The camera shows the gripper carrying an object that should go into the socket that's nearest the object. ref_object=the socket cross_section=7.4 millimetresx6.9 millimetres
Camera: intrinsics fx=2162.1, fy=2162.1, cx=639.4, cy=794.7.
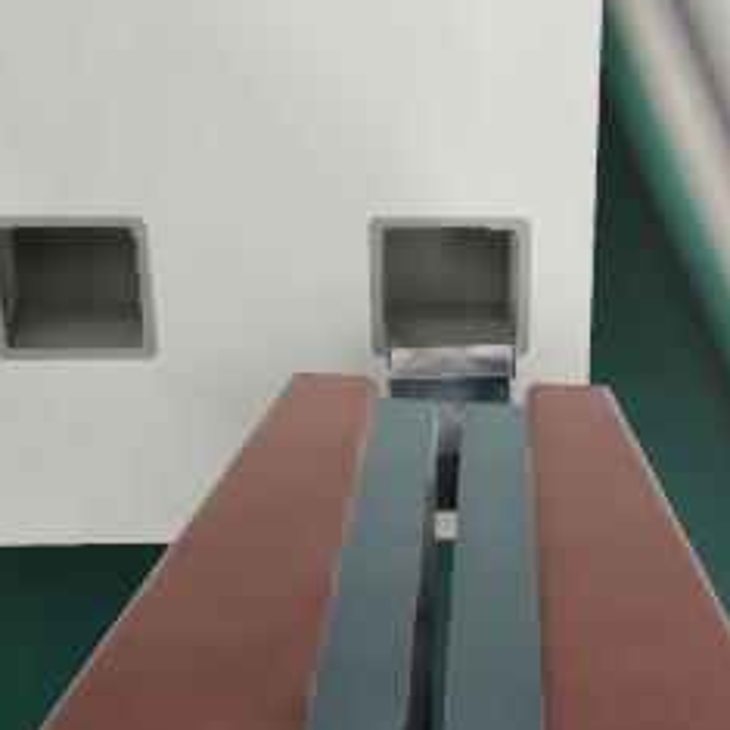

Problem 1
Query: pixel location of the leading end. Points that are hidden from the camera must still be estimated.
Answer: [457, 387]
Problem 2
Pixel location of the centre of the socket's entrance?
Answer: [450, 288]
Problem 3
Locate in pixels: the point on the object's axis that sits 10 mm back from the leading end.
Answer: [448, 477]
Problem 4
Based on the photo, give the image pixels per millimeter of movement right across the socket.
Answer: 18.4
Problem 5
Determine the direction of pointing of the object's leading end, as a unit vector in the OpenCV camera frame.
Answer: [-0.02, -0.59, 0.81]
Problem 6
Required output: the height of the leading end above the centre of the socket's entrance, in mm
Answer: 7.6 mm
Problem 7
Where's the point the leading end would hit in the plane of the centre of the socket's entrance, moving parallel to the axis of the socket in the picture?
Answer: [451, 327]
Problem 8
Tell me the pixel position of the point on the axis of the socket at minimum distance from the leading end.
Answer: [456, 348]
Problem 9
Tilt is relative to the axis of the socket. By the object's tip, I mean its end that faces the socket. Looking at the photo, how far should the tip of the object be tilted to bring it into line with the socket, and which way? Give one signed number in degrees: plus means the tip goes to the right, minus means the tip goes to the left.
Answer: -5.2°
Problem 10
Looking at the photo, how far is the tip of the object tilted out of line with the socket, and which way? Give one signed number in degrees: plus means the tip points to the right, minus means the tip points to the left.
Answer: 5.2°
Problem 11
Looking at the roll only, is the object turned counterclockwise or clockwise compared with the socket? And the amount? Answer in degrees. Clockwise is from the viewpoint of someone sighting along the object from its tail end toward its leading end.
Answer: Counterclockwise, 3.9°
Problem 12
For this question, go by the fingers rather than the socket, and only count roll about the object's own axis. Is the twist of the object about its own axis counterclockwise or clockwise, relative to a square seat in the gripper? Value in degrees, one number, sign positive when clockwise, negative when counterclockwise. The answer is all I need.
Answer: -5.1
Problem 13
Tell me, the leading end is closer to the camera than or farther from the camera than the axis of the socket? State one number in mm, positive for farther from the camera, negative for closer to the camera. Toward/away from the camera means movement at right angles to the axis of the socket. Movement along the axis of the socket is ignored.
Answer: +2.2
